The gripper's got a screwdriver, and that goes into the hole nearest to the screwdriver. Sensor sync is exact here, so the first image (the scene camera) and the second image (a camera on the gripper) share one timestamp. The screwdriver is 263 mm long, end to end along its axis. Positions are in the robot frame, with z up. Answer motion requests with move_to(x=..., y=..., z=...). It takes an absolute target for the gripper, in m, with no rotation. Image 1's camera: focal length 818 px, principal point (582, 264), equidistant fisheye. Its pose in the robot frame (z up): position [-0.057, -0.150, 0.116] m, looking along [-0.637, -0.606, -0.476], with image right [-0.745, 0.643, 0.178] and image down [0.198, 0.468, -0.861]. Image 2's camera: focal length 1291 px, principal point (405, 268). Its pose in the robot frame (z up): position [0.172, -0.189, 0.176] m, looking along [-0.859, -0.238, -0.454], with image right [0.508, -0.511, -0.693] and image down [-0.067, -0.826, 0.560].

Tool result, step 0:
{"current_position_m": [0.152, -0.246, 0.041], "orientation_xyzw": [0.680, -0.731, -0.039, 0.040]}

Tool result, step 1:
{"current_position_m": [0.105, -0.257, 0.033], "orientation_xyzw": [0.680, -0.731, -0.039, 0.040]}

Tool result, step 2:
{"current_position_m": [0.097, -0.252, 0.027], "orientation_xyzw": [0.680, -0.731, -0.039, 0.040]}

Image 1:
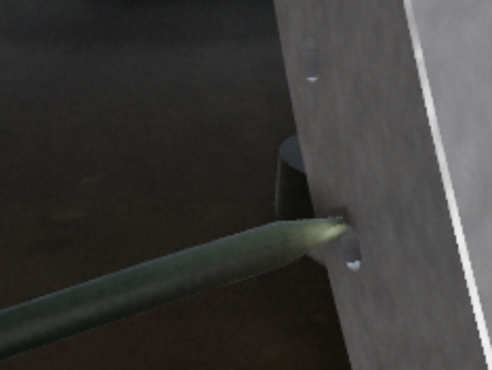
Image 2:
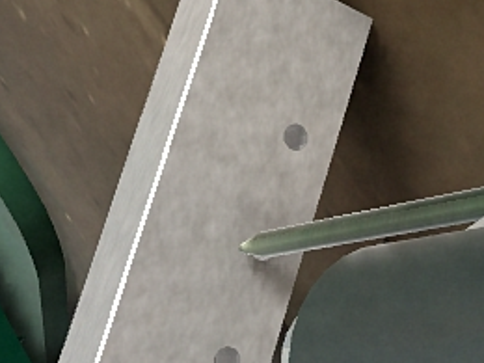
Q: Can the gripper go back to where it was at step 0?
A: move_to(x=0.152, y=-0.246, z=0.041)
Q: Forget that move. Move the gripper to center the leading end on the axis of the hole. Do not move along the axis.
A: move_to(x=0.097, y=-0.255, z=0.021)
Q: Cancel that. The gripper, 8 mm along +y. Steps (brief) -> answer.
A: Now at [0.097, -0.252, 0.027]
Move by [0.000, 0.008, 0.000]
x: 0.097 + 0.000 = 0.097
y: -0.252 + 0.008 = -0.244
z: 0.027 + 0.000 = 0.027
So: move_to(x=0.097, y=-0.244, z=0.027)
